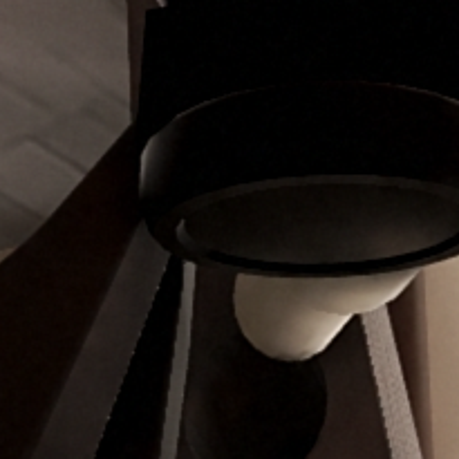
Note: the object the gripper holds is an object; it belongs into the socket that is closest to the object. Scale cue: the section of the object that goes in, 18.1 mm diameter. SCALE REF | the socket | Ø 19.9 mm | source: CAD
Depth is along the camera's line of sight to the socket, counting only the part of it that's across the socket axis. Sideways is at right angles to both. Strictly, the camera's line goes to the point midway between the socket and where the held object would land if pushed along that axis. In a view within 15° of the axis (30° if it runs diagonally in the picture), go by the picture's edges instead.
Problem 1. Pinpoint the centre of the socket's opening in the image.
(255, 403)
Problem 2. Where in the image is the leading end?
(288, 298)
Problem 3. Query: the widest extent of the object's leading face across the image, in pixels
123 px
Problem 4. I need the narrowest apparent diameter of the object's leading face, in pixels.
109 px
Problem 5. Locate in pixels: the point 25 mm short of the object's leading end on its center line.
(319, 248)
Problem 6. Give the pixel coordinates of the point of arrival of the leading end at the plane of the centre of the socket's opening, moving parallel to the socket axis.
(295, 312)
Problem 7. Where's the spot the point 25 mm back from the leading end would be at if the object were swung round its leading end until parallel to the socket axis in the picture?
(242, 201)
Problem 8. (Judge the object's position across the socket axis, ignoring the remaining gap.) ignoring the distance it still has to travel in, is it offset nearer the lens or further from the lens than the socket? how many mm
further from the lens, 7 mm
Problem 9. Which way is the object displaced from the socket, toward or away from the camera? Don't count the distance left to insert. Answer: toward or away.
away
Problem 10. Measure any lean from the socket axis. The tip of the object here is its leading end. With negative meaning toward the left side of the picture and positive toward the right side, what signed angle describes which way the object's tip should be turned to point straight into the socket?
+12°
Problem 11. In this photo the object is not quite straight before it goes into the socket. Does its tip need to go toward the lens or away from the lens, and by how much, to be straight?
Toward the lens, 24°
